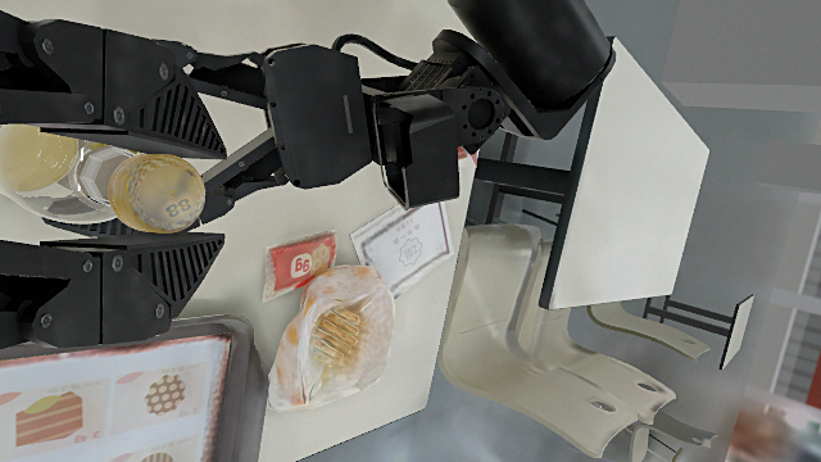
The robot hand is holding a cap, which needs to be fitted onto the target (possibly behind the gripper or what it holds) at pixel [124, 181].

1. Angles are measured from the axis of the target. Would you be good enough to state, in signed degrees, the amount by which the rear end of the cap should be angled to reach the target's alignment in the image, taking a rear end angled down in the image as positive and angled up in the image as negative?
+7°
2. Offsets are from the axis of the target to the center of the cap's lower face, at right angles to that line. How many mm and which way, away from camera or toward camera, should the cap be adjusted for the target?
3.6 mm toward the camera.
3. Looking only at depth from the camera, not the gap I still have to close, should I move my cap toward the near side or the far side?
Toward the near side.
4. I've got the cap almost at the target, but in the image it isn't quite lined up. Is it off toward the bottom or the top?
bottom
